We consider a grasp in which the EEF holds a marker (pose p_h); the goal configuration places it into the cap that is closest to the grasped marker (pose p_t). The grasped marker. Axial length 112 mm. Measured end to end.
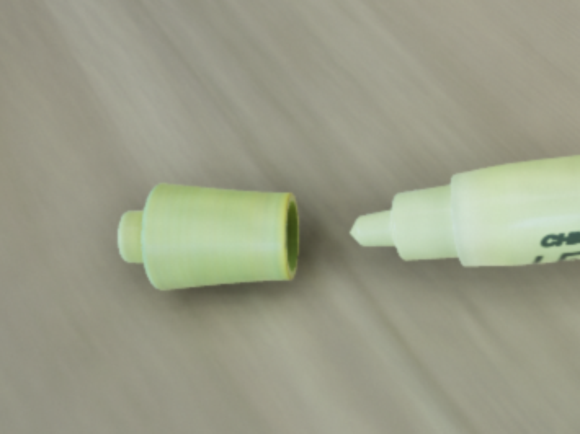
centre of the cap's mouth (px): (292, 236)
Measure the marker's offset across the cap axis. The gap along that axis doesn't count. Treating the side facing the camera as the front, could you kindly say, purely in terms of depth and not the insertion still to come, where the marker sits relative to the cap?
In front of it
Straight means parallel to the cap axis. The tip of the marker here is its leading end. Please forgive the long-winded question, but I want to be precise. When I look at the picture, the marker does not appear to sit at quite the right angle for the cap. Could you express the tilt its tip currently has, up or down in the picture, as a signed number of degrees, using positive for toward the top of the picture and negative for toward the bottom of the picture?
-6°
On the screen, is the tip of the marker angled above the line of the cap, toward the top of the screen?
No
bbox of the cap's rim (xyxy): [286, 200, 297, 271]
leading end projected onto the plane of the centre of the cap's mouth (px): (285, 232)
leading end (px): (349, 232)
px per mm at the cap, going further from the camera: 0.9
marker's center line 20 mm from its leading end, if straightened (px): (465, 232)
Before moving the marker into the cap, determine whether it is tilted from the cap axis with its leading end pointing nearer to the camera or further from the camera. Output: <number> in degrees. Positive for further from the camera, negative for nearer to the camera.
+12
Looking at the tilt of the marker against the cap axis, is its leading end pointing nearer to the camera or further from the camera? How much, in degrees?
12° further
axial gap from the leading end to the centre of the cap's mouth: 1.07 cm
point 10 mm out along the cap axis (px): (349, 235)
